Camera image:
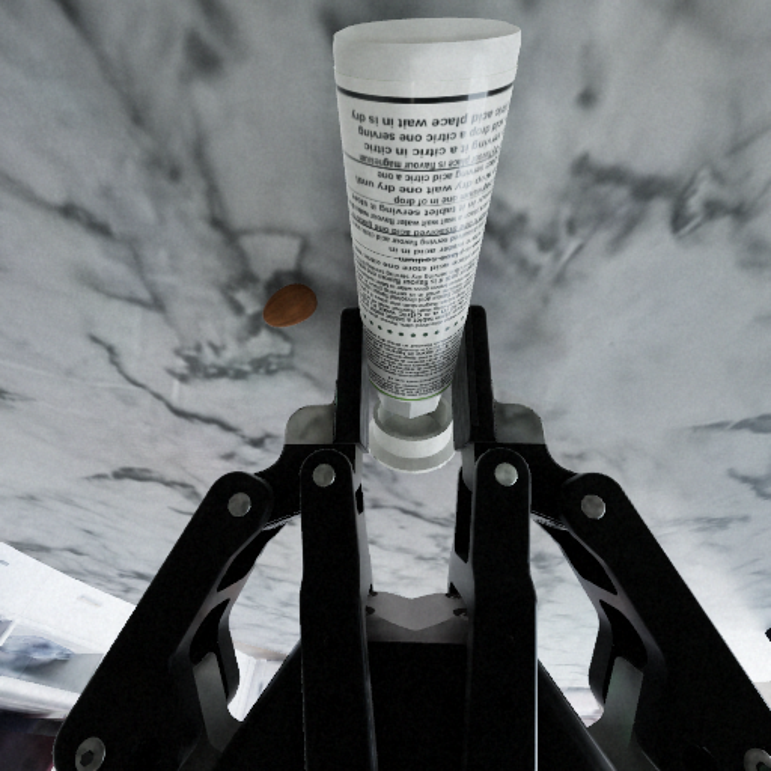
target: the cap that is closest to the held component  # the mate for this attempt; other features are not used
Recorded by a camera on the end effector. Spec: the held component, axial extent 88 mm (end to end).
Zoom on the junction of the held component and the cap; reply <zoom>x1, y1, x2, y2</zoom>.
<zoom>240, 70, 710, 540</zoom>
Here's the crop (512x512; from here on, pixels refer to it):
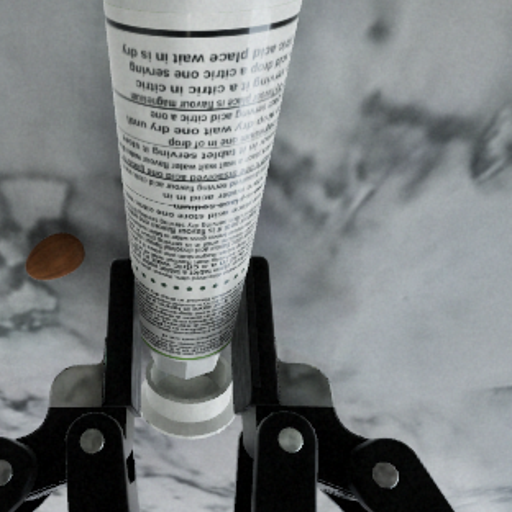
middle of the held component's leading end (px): [185, 348]
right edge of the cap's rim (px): [227, 373]
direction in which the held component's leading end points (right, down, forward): [0.03, 0.63, 0.78]
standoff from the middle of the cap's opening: 7.7 mm
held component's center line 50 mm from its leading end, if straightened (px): [188, 187]
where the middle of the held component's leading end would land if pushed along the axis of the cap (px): [184, 366]
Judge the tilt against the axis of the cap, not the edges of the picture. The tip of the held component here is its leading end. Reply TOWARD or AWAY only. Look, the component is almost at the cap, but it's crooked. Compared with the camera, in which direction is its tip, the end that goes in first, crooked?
AWAY
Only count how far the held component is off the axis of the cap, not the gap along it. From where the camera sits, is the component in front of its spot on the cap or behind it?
behind
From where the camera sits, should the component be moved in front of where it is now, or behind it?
in front
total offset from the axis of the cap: 2.8 mm
